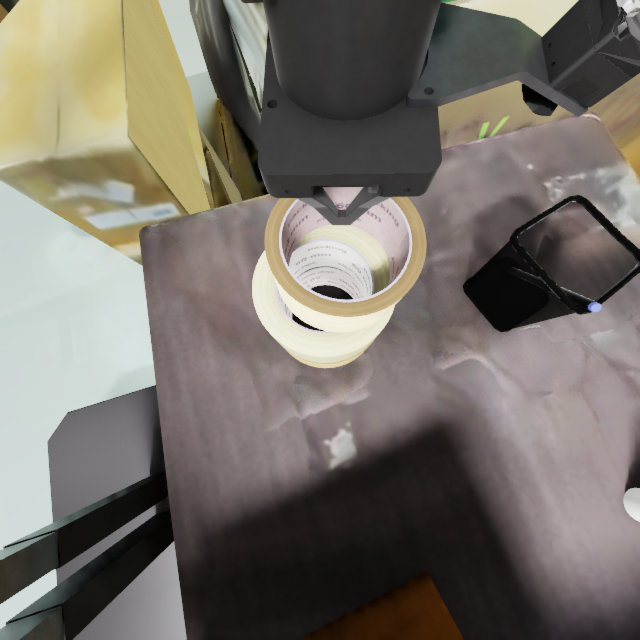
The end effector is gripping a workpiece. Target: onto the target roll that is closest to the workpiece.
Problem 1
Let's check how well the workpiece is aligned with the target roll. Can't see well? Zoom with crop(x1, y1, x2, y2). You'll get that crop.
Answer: crop(150, 150, 460, 460)
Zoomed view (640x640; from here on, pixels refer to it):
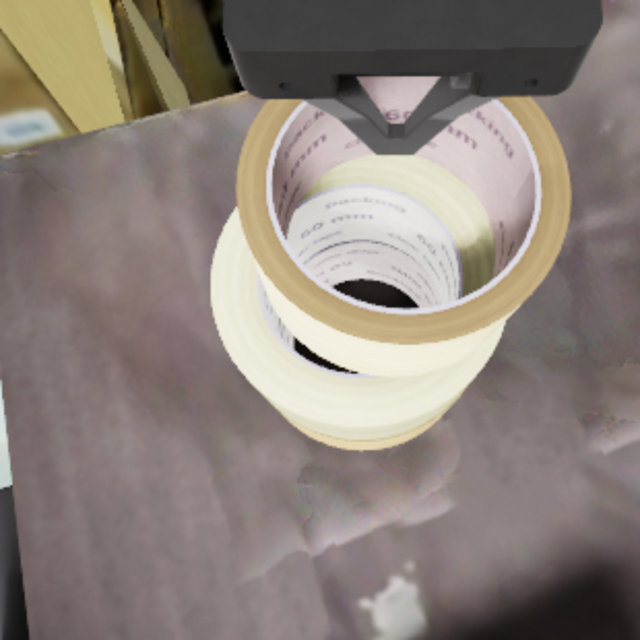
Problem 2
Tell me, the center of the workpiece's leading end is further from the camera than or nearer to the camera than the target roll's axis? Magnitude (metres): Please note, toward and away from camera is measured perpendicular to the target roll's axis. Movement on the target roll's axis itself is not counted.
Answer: Further, 0.0088 m
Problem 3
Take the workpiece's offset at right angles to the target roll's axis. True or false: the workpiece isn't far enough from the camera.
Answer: False
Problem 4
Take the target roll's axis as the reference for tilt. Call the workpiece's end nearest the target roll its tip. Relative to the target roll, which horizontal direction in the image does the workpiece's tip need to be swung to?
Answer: Right
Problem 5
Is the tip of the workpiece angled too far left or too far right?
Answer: Too far left
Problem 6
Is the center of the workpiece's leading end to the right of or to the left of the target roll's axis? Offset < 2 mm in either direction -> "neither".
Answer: Right
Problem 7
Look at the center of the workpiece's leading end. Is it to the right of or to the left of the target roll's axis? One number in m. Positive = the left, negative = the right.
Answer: -0.0112
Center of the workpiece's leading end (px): (391,246)
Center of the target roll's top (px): (359,276)
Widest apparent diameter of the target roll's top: 301 px
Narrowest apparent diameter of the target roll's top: 281 px
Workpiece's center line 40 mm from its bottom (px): (401,192)
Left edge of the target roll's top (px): (210,273)
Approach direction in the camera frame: [0.03, 0.24, 0.97]
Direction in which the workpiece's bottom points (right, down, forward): [-0.01, 0.23, 0.97]
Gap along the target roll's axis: 0.0077 m
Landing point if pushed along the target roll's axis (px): (390,255)
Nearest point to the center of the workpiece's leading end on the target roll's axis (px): (359,268)
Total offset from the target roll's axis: 0.0143 m
